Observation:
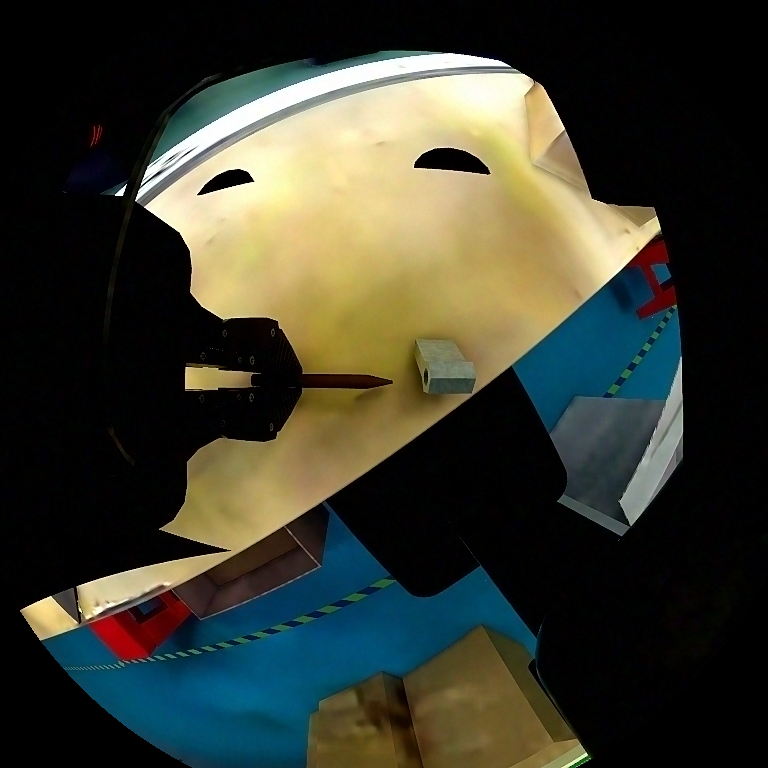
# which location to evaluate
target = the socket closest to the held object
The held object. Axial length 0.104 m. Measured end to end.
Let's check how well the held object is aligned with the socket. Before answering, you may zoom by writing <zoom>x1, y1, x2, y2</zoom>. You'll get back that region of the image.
<zoom>340, 310, 460, 430</zoom>
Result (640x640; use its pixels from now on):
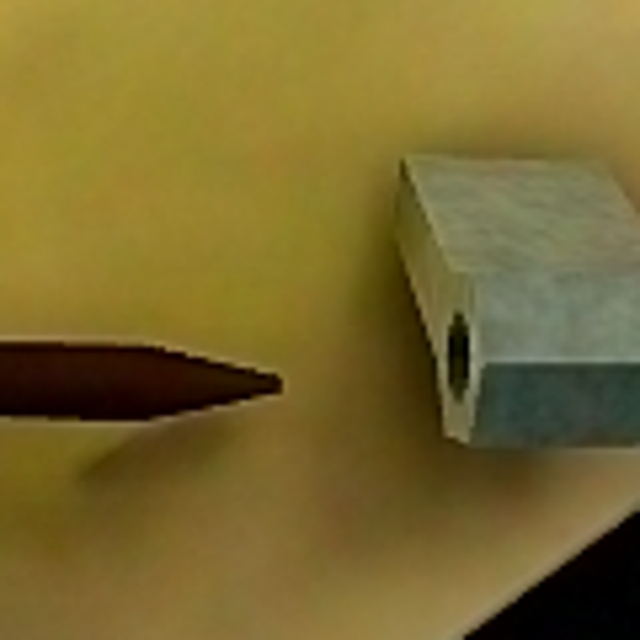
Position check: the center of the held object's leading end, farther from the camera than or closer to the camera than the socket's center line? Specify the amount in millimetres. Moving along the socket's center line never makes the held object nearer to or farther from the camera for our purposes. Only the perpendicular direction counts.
Can't tell exactly from this view: somewhere between 9.0 mm closer and 4.0 mm farther. A closer look or another angle would help.
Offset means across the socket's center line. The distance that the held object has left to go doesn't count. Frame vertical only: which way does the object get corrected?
Toward the top
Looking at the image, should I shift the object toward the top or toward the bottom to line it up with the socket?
Shift it toward the top of the image.
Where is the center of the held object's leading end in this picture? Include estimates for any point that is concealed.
[281, 384]
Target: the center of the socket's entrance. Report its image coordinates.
[458, 357]
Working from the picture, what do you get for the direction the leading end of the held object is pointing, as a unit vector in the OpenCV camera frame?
[1.00, 0.02, -0.06]
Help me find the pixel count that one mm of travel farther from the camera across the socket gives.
1.9
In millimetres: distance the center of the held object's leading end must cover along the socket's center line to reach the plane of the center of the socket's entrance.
23.2 mm
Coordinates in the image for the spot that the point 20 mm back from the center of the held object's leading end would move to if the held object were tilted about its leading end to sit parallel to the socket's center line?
[121, 384]
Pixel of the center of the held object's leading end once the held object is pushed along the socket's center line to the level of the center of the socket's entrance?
[461, 385]
